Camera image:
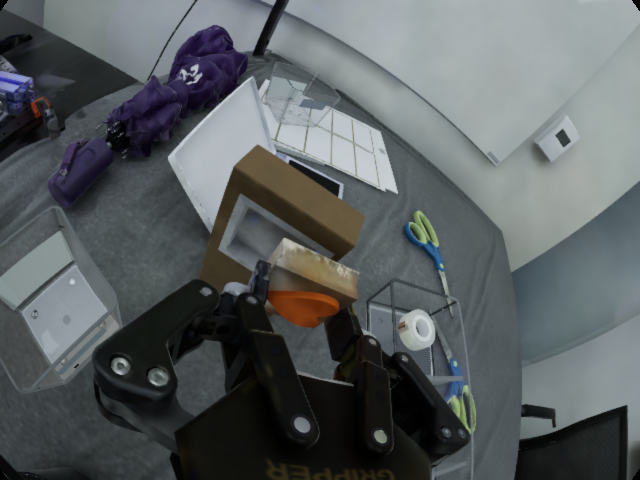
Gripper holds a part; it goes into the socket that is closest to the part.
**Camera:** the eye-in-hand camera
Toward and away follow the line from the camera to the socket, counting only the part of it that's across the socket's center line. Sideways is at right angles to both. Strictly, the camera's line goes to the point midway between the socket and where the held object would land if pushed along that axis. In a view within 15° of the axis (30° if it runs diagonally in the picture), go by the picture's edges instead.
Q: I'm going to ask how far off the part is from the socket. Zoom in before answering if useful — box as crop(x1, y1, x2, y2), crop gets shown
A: crop(140, 80, 480, 420)
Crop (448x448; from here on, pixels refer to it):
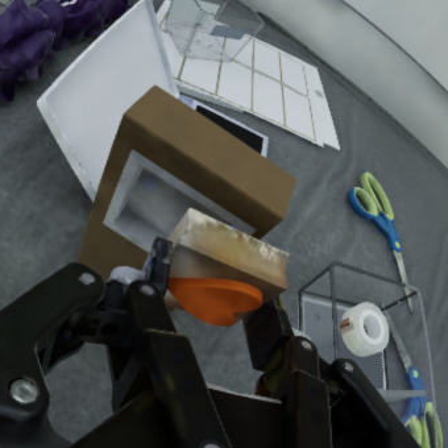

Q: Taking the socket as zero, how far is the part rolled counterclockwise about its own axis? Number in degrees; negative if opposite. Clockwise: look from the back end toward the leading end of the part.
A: 0

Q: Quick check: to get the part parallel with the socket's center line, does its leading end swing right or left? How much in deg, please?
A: Right, 10°

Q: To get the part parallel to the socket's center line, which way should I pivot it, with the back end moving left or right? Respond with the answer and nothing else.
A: Left

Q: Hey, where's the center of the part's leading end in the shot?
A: (215, 259)

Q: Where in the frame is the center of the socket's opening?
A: (168, 226)

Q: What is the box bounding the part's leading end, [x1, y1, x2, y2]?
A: [150, 206, 290, 297]

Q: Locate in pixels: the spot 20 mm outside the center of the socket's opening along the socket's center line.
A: (150, 257)

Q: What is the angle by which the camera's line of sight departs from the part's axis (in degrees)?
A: 55°

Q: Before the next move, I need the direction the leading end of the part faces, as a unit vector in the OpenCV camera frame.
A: [0.13, -0.72, 0.68]

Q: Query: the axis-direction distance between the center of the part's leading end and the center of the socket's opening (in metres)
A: 0.0084 m

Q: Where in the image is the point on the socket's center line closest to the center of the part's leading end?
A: (161, 239)

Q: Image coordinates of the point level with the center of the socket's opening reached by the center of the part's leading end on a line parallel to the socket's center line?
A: (221, 245)
